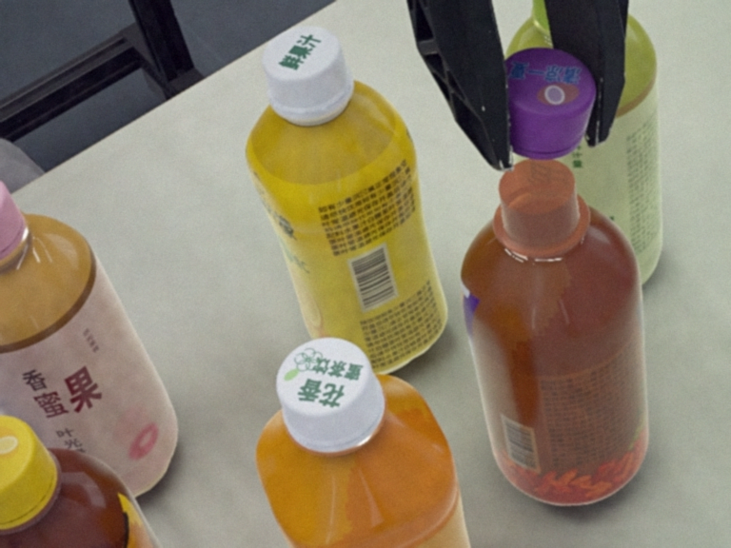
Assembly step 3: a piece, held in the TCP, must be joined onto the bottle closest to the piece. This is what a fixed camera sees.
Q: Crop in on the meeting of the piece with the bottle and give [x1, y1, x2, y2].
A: [440, 80, 650, 290]
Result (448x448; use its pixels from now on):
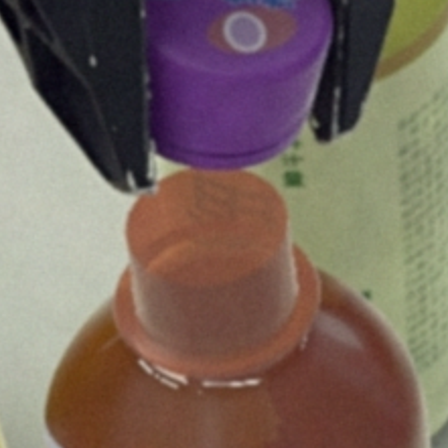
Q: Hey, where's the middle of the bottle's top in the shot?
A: (206, 224)
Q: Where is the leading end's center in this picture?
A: (203, 93)
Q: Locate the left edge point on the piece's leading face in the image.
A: (99, 88)
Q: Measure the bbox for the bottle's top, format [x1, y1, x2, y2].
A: [125, 165, 288, 285]
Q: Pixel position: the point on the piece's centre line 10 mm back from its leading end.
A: (217, 43)
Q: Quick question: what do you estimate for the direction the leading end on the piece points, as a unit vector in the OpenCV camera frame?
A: [-0.09, 0.59, 0.80]
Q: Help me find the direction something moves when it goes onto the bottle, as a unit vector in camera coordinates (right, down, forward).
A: [0.18, 0.63, 0.76]
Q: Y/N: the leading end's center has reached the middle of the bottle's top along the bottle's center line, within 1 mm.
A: no
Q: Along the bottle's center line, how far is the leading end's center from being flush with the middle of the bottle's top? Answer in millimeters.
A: 29.6 mm
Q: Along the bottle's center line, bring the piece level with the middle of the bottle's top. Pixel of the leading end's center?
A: (220, 236)
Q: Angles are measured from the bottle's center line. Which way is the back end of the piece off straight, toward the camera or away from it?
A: Toward the camera, by 3°.
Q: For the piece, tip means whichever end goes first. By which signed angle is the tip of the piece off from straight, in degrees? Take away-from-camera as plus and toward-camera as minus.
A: +3°
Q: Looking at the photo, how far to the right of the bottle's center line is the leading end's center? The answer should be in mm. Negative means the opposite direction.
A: +1.8
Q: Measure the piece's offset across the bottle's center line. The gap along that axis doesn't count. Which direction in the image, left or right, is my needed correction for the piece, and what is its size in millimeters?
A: Left, 1.8 mm
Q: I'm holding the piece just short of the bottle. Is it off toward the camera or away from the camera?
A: It's off toward the camera.
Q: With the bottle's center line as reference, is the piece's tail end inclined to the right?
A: yes
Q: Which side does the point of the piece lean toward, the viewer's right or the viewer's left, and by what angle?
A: The viewer's left, 15°
